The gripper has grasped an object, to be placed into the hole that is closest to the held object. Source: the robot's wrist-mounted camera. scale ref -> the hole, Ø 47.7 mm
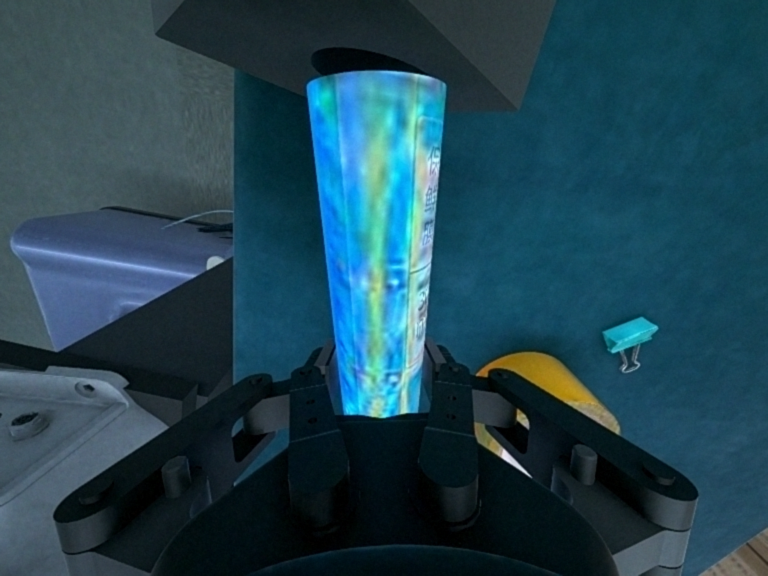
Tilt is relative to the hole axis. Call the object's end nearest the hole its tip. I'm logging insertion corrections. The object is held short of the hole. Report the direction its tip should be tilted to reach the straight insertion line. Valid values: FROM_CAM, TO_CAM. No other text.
FROM_CAM
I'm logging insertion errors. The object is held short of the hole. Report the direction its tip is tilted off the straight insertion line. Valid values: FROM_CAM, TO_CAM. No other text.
TO_CAM
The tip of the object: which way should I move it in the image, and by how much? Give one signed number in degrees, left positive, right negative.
-11.5°
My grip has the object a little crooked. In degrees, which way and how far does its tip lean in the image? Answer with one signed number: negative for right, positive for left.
11.5°
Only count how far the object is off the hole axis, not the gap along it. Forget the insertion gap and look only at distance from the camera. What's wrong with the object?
Too close to the camera.
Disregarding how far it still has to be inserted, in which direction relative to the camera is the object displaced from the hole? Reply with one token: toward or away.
toward
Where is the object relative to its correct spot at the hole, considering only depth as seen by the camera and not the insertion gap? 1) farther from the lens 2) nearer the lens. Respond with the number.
2
